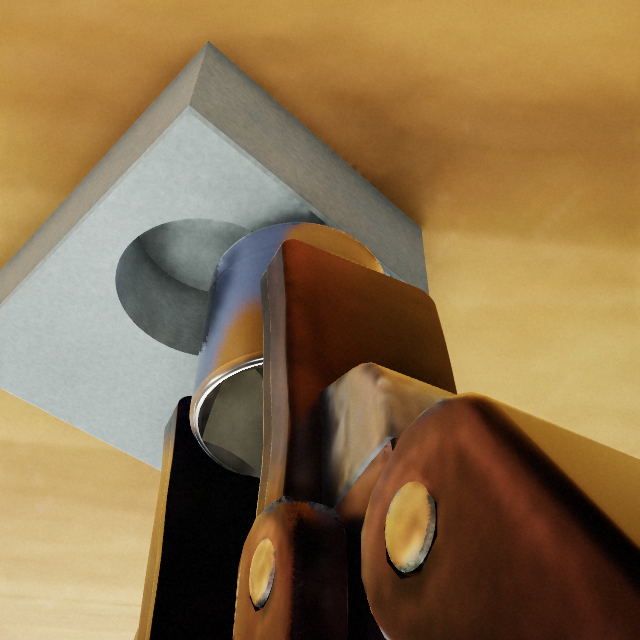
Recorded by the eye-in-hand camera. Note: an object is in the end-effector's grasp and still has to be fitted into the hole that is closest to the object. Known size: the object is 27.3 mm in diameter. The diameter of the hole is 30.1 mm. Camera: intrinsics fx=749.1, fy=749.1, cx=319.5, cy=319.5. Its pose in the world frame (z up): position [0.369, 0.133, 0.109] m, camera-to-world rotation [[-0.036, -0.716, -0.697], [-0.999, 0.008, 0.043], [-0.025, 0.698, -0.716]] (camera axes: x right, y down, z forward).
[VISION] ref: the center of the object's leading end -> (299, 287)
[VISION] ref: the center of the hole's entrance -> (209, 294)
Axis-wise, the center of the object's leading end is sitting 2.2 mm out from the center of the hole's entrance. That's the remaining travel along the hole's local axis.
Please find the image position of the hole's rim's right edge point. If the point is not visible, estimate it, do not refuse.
(302, 306)

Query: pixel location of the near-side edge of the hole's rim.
(215, 219)

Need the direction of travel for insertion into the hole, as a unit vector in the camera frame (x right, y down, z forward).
[0.03, -0.70, 0.72]

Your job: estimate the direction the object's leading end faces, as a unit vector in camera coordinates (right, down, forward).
[0.00, -0.68, 0.73]

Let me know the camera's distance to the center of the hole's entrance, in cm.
12.2 cm

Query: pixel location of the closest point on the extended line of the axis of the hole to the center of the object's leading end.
(208, 303)

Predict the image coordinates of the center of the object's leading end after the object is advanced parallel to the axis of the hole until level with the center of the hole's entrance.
(300, 278)

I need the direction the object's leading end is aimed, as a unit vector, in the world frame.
[-0.02, 0.03, -1.00]

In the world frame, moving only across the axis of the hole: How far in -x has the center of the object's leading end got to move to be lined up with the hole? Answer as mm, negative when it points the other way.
3.2

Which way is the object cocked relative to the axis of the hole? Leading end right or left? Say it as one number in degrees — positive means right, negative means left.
-1

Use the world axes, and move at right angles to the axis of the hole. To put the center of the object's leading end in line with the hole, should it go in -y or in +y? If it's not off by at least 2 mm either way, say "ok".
+y

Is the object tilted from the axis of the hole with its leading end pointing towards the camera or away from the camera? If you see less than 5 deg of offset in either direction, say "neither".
neither

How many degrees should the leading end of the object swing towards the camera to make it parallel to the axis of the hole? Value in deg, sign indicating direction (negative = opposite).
1

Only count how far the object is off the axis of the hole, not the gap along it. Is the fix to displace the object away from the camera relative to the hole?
Yes

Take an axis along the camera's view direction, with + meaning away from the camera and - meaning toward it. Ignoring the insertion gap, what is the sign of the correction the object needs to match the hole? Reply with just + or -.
+

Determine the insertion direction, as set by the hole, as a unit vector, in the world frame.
[0.00, 0.00, -1.00]

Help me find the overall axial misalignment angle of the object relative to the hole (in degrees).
2
